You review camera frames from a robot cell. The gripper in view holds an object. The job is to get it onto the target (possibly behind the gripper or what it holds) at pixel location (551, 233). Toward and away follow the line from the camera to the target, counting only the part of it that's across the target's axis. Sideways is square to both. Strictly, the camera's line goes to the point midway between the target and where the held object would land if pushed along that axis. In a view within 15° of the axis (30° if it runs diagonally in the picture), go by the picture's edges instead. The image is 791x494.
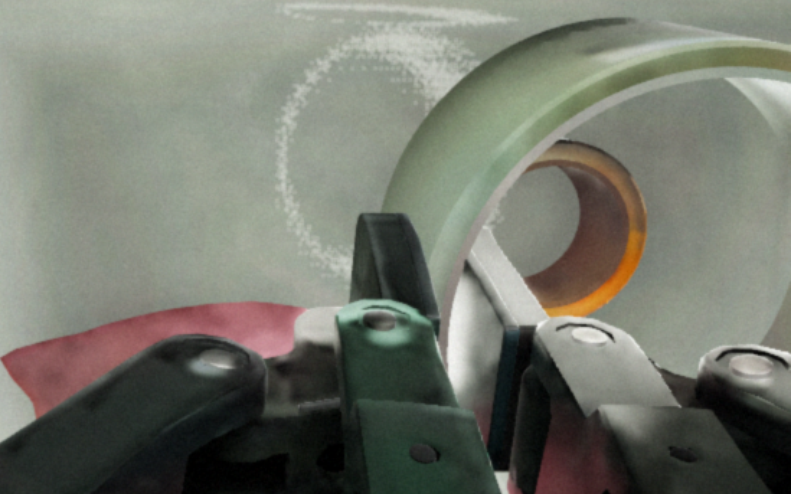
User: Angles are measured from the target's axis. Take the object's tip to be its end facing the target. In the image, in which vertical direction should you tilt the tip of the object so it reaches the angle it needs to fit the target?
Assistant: Down

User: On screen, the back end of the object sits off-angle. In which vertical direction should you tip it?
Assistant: Up

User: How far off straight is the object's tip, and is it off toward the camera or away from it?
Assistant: 4°, away from the camera

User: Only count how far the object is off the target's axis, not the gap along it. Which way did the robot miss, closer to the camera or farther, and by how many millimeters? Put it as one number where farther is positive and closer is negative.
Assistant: -12 mm

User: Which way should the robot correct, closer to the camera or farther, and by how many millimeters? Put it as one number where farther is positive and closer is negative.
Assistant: +12 mm

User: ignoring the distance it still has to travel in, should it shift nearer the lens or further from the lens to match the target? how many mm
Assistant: further from the lens, 12 mm
